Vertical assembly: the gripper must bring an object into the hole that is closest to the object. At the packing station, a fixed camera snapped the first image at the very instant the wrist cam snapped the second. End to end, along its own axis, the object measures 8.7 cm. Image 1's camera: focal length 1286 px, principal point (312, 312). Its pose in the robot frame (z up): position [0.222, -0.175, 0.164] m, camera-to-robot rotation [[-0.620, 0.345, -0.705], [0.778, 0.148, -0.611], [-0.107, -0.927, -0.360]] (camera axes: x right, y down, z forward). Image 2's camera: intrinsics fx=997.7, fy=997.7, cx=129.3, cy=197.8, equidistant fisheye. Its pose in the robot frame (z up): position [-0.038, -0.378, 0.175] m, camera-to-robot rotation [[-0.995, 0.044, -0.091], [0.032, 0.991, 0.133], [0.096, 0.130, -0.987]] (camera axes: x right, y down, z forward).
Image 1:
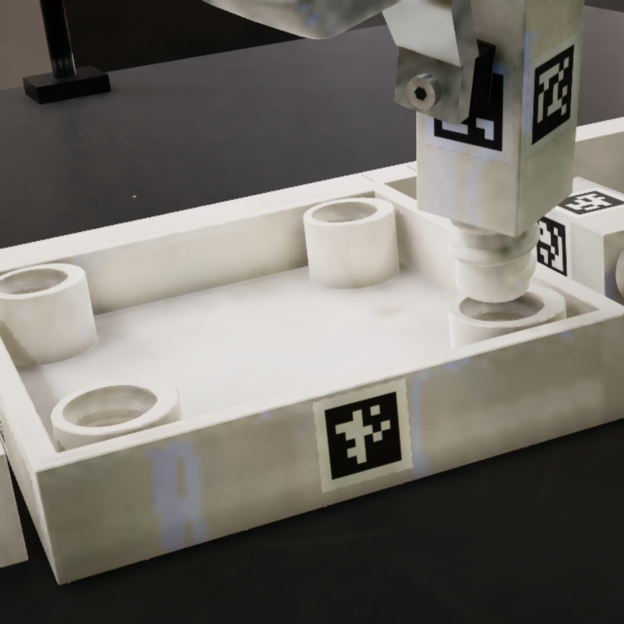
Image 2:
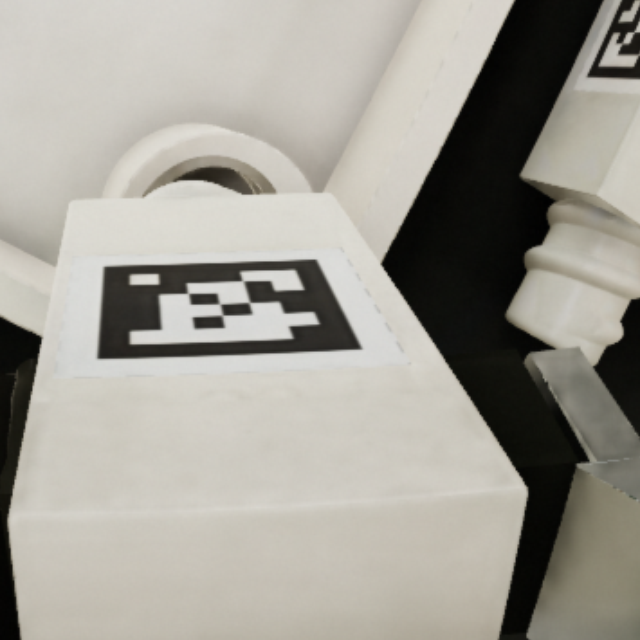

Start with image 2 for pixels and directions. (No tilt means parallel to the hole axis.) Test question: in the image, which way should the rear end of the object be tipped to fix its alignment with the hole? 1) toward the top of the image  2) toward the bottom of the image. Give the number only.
1

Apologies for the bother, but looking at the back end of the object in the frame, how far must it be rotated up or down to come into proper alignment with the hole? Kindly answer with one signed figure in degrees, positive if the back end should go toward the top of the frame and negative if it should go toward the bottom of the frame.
+9°

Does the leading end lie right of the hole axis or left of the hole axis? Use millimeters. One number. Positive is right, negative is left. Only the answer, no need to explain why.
-4.4

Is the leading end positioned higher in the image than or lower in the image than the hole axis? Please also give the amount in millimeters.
lower, 0.4 mm

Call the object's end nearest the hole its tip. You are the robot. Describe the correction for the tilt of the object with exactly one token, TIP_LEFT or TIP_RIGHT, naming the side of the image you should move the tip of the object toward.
TIP_LEFT

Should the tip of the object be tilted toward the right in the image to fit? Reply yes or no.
no
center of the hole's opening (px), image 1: (501, 304)
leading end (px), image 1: (492, 286)
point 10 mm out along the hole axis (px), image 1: (499, 270)
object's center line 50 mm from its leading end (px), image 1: (497, 115)
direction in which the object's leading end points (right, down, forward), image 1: [0.05, 0.85, 0.52]
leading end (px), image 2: (190, 246)
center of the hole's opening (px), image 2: (212, 234)
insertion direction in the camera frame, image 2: [-0.10, -0.13, 0.99]
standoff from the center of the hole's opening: 7.1 mm
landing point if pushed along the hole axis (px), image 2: (182, 237)
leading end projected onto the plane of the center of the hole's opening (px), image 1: (494, 310)
